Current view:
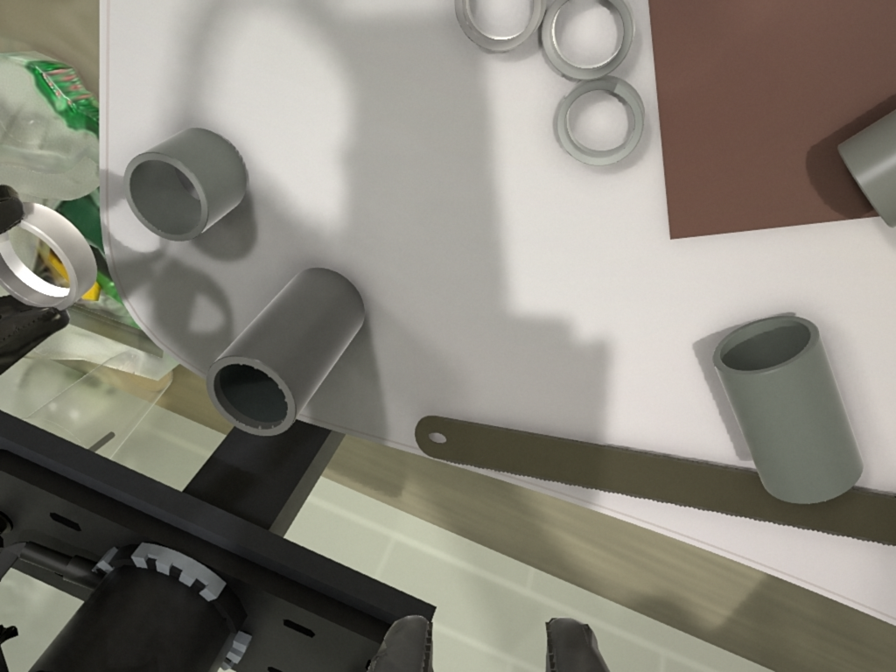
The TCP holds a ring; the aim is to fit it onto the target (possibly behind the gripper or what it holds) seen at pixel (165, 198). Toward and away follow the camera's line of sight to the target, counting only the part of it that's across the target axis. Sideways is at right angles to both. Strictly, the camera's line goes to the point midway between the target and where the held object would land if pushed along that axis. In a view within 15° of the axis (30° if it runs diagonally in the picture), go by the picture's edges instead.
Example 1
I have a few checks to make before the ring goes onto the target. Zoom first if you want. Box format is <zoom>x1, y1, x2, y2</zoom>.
<zoom>0, 60, 360, 420</zoom>
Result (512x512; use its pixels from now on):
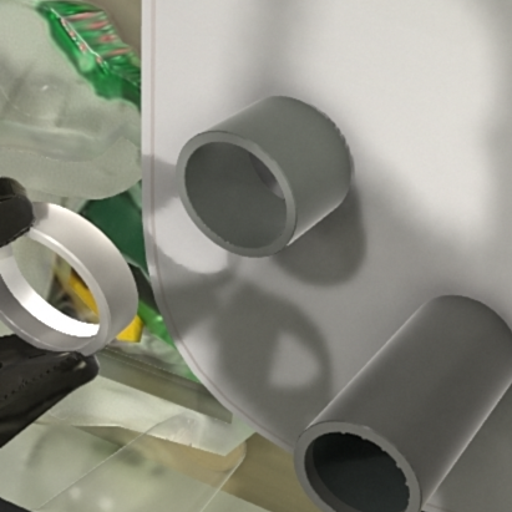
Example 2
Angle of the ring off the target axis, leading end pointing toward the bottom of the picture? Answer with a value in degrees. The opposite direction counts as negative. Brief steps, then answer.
Leading end at [70, 269]
10 mm back along its center line: [29, 300]
If it were straight, that would be at [28, 296]
The difference has a component of 4.0 px toward the bottom of the picture
At about 6.55 px/mm, that's 4.0 / 6.55 = 0.6 mm
Its back end leans asin(0.6 / 10) = 3° that way, so its leading end points toward the top of the picture
Final answer: -3
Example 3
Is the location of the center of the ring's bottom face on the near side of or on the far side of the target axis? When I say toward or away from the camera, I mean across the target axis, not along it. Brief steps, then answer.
Leading end at [70, 269], target at [235, 196]
Gap along the axis ≈ 32.0 mm
Pushed straight on, it lands at [183, 199]
Its miss has a component of 42.5 px to the far side
Scale that way ≈ 3.85 px/mm
Offset = 42.5 / 3.85 = 11.0 mm
Final answer: far side
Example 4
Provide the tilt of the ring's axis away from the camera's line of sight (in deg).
52 degrees
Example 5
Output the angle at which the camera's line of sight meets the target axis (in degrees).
42 degrees
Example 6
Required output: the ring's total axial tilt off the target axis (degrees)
4 degrees
